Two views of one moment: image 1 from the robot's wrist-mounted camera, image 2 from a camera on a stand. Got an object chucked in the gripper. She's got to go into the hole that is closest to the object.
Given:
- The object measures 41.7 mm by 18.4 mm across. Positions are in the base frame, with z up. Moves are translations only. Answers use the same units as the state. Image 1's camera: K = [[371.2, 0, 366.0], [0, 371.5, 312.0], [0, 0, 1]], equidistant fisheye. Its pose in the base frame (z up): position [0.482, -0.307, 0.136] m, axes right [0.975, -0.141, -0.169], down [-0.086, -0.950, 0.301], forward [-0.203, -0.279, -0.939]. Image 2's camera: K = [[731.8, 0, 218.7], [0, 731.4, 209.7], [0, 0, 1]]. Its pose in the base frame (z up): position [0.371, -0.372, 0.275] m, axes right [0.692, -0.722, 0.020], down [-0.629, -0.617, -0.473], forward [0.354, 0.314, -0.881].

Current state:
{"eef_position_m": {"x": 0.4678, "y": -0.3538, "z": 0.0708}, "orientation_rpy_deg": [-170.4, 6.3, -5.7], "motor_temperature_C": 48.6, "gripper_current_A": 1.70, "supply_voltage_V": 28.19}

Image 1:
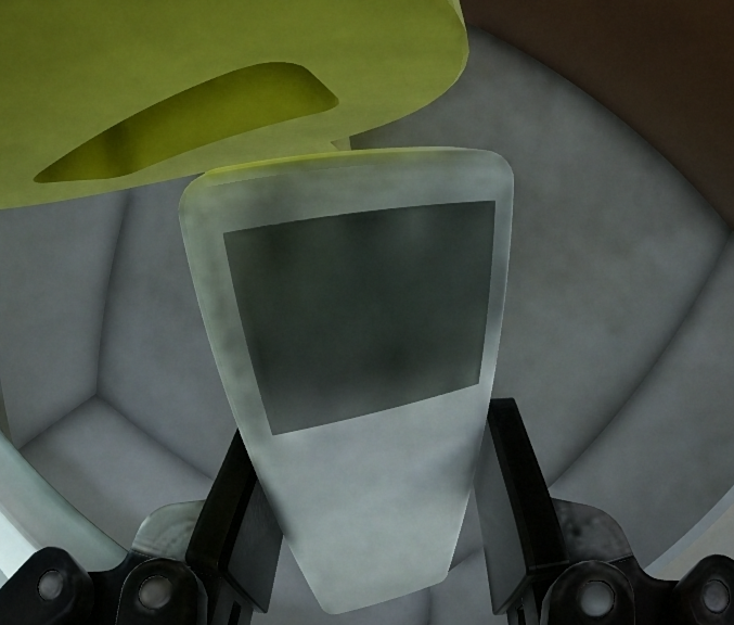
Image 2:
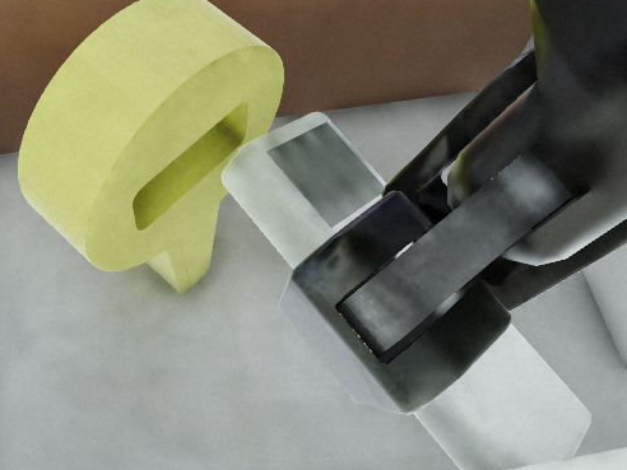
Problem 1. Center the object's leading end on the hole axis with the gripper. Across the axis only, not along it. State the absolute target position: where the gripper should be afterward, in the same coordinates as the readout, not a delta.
{"x": 0.4436, "y": -0.3538, "z": 0.0742}
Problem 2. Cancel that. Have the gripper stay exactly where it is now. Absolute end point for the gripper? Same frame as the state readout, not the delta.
{"x": 0.4678, "y": -0.3538, "z": 0.0708}
